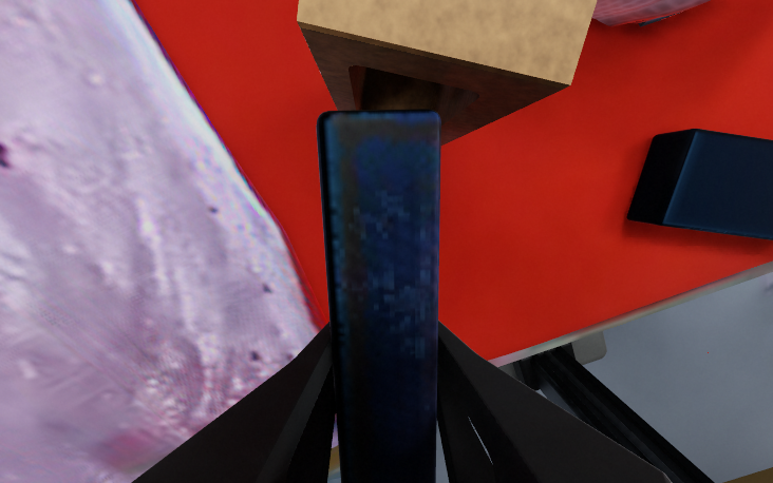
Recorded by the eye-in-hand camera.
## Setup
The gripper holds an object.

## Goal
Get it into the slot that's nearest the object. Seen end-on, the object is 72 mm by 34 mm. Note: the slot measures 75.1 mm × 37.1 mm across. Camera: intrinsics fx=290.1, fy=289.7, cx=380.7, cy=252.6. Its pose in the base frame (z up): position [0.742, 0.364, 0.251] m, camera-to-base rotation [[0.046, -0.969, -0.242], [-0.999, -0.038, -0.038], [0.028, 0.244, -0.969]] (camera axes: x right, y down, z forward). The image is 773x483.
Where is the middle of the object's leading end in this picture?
(375, 132)
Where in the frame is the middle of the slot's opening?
(401, 111)
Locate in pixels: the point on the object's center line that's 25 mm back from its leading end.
(377, 200)
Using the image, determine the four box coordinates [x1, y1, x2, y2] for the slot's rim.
[347, 62, 484, 135]
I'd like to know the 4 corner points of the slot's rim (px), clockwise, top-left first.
(347, 62), (484, 93), (428, 135), (357, 120)
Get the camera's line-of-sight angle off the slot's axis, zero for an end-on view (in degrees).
77.3
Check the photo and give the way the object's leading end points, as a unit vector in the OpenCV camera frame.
[-0.03, -0.98, -0.21]
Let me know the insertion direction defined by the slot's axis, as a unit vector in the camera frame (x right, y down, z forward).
[0.18, -0.95, -0.23]
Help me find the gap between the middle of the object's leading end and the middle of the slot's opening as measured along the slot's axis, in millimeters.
10.4
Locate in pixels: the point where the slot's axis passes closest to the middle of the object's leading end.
(396, 139)
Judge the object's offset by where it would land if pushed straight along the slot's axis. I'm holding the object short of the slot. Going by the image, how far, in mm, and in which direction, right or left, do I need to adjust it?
8.3 mm, right
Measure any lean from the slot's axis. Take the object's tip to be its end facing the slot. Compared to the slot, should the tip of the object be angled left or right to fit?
Right.
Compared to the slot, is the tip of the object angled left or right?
Left.
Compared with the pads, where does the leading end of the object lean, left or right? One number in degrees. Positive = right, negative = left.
-0.3
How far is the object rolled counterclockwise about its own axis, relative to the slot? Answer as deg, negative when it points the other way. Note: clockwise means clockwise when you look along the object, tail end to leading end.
-0.1
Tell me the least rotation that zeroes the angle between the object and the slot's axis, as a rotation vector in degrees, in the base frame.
[0, -2, -12]
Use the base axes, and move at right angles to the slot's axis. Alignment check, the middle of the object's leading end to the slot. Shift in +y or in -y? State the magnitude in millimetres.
8.3 mm -y
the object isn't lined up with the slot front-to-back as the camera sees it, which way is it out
forward, toward the camera
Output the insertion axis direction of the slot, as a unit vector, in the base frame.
[0.99, -0.14, 0.00]
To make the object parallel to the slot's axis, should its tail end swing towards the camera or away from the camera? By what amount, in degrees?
1.6° away
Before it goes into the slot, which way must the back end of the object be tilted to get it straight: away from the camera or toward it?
The back end must be tilted 1.6° away from the camera.
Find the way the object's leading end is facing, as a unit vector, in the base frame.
[1.00, 0.07, -0.03]
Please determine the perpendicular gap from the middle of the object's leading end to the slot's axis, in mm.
10.1
